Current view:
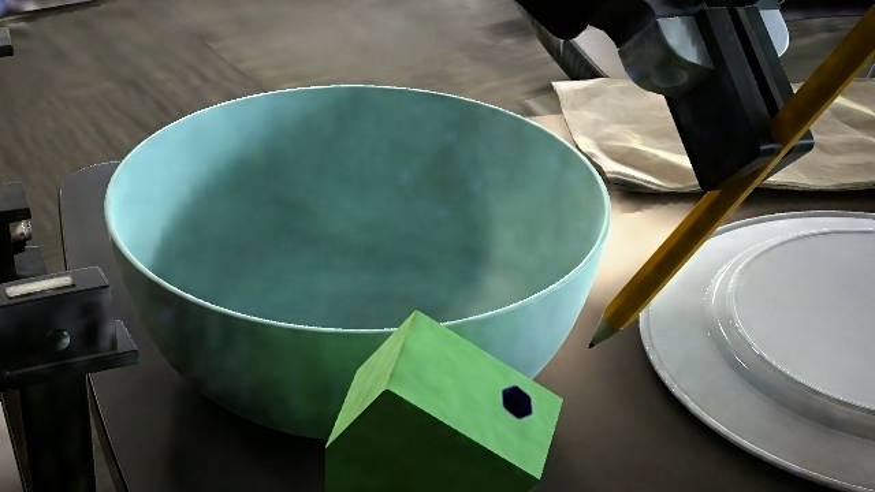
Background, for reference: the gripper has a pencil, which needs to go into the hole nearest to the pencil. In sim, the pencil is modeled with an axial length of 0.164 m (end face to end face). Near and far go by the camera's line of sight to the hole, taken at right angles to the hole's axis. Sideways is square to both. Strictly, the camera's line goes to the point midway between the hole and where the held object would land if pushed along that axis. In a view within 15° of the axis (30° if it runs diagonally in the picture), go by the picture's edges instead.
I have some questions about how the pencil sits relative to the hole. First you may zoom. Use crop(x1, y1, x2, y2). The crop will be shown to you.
crop(420, 262, 650, 492)
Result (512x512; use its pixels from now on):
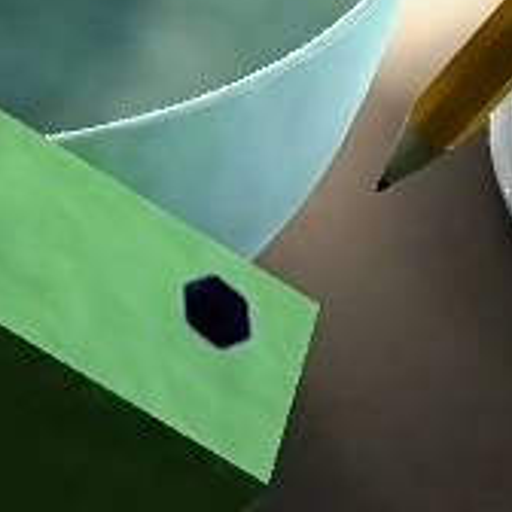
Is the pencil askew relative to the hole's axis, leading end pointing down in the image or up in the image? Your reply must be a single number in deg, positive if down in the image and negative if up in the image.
5
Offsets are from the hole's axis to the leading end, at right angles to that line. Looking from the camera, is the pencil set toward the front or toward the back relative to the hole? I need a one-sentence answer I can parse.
It is set toward the back.
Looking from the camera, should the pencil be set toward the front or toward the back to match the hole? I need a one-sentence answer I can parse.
It should be set toward the front.
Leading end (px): (377, 190)
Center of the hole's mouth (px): (217, 311)
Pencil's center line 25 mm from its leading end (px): (486, 69)
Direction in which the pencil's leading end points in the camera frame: [-0.43, 0.59, 0.69]
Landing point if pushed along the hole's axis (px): (260, 290)
